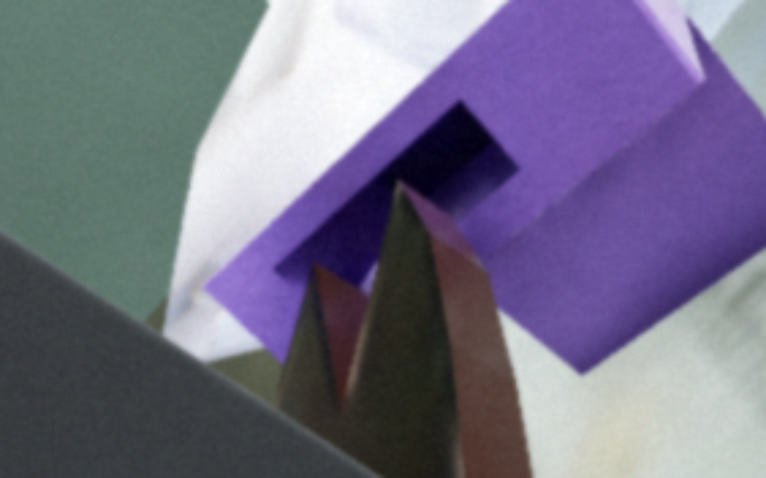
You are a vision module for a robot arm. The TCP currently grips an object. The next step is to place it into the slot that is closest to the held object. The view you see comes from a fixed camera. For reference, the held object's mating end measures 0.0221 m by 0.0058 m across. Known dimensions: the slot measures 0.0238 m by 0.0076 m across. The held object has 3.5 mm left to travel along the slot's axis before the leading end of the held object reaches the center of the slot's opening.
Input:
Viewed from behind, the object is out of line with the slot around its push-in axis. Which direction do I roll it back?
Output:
Clockwise
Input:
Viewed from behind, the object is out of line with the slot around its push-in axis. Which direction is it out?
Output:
Counterclockwise
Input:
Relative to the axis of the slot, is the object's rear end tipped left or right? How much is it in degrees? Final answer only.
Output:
right, 11°
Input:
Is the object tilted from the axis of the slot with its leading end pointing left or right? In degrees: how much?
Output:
left, 11°
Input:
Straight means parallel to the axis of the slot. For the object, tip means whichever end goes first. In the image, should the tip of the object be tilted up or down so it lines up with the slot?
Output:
down
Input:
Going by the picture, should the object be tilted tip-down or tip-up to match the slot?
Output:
tip-down
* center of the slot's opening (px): [391, 221]
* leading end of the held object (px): [382, 237]
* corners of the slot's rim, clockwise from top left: [272, 268], [459, 99], [520, 169], [332, 327]
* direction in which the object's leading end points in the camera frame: [-0.10, -0.73, 0.68]
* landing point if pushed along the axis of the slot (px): [392, 223]
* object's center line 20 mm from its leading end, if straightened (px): [306, 343]
